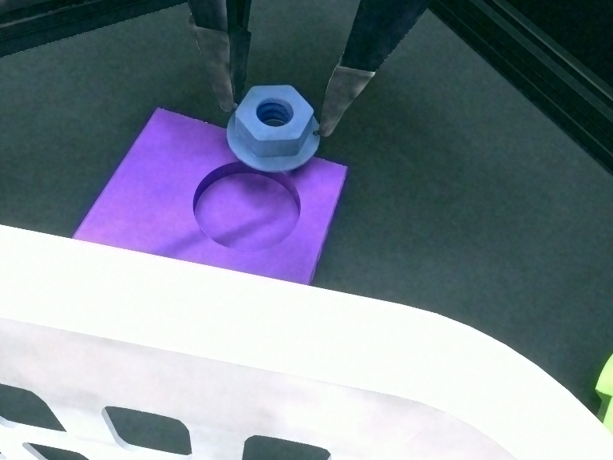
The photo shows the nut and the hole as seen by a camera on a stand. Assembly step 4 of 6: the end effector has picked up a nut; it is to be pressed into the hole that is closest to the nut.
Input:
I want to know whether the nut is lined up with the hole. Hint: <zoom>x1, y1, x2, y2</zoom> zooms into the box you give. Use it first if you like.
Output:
<zoom>100, 20, 380, 300</zoom>
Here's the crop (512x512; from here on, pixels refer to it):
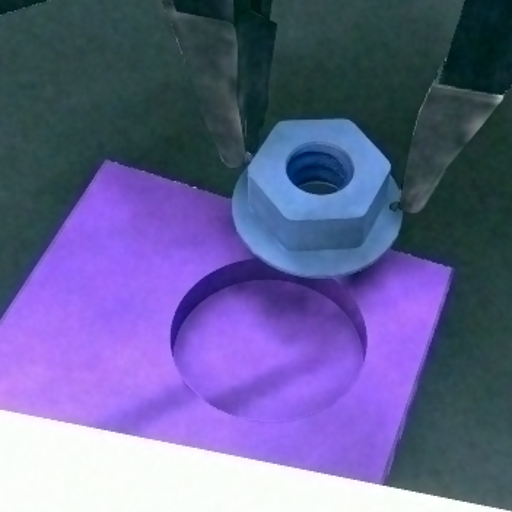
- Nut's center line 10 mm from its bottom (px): [319, 176]
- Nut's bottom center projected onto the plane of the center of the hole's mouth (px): [314, 248]

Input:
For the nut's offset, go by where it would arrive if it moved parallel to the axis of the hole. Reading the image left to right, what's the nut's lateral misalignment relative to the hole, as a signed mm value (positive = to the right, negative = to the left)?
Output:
+8.0 mm

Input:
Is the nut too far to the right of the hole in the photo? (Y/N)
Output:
Y

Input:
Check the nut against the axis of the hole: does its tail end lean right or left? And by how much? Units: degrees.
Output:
1 degree left
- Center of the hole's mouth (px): [269, 335]
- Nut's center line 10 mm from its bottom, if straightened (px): [321, 174]
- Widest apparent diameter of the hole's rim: 197 px
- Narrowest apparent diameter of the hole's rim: 162 px
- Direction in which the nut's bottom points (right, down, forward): [-0.09, 0.46, 0.88]

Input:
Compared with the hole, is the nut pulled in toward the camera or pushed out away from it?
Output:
Pushed out

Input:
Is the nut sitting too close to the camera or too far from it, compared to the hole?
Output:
Too far
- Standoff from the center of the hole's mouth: 12.4 mm

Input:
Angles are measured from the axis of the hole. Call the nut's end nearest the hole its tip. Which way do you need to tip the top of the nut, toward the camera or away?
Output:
away

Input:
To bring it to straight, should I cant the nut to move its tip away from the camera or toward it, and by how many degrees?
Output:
Tip toward the camera, 3°
